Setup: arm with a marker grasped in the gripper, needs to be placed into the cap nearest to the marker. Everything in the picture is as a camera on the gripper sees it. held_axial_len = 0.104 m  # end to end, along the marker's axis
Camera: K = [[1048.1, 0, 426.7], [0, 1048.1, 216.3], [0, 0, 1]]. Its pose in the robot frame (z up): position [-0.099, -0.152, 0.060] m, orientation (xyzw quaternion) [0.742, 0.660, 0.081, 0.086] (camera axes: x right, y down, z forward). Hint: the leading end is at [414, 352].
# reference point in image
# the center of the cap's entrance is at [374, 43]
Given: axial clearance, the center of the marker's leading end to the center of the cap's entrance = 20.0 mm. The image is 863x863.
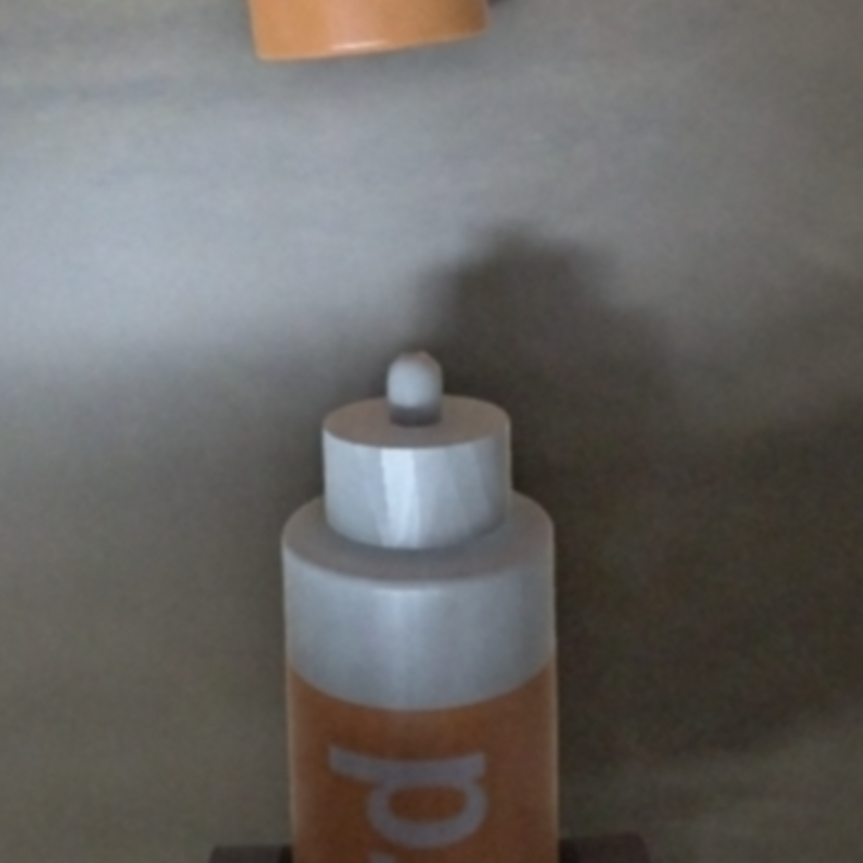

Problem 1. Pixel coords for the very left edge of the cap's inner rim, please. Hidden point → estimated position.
[275, 55]
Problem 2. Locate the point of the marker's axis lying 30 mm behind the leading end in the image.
[424, 774]
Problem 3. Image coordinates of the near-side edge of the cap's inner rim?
[374, 50]
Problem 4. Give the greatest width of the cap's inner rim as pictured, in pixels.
198 px
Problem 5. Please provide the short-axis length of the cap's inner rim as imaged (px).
13 px
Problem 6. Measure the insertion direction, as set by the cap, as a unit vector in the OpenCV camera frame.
[-0.12, -0.97, -0.23]
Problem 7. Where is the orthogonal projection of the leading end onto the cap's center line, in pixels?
[408, 311]
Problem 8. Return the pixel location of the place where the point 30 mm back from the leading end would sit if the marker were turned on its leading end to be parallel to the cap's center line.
[462, 733]
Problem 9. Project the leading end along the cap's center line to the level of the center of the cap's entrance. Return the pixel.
[376, 52]
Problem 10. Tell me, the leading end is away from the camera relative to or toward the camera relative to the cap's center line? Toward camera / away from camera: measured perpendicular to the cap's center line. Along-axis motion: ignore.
Toward
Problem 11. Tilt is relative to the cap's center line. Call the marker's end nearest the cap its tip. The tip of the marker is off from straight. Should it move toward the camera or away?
toward
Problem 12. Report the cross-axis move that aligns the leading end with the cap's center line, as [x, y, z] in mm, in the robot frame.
[0.0, -0.5, -8.5]
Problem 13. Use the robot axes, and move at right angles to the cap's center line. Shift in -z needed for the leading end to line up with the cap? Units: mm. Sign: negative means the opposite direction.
8.5
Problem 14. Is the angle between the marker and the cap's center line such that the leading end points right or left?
Right
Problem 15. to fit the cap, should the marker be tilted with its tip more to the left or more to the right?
left
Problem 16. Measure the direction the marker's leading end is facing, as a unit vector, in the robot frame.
[-0.99, 0.09, -0.14]
